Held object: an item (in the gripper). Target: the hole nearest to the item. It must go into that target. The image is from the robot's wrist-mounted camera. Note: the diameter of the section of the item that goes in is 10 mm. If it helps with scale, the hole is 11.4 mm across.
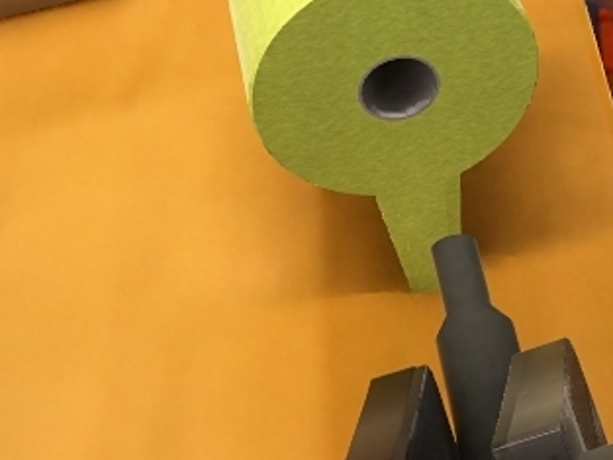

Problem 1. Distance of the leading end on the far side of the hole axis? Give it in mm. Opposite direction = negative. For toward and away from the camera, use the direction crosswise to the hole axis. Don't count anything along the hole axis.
-3
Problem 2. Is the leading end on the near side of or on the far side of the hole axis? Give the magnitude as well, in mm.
near side, 3 mm
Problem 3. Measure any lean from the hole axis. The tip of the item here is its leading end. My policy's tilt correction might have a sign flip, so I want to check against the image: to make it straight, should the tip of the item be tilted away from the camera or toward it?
The tip should be tilted away from the camera.
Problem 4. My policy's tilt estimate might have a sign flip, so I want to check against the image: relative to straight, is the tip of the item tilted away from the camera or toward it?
The tip is tilted toward the camera.
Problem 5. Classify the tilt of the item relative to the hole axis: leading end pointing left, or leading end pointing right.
right
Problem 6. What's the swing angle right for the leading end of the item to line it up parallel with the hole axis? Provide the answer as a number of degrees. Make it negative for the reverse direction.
-4
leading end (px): (453, 246)
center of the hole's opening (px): (399, 88)
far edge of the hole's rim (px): (408, 115)
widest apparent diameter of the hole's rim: 77 px
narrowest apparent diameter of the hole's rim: 58 px
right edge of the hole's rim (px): (436, 76)
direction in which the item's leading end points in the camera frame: [-0.27, -0.77, 0.58]
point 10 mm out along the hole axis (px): (413, 131)
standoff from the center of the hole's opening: 36 mm
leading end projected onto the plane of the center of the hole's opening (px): (397, 75)
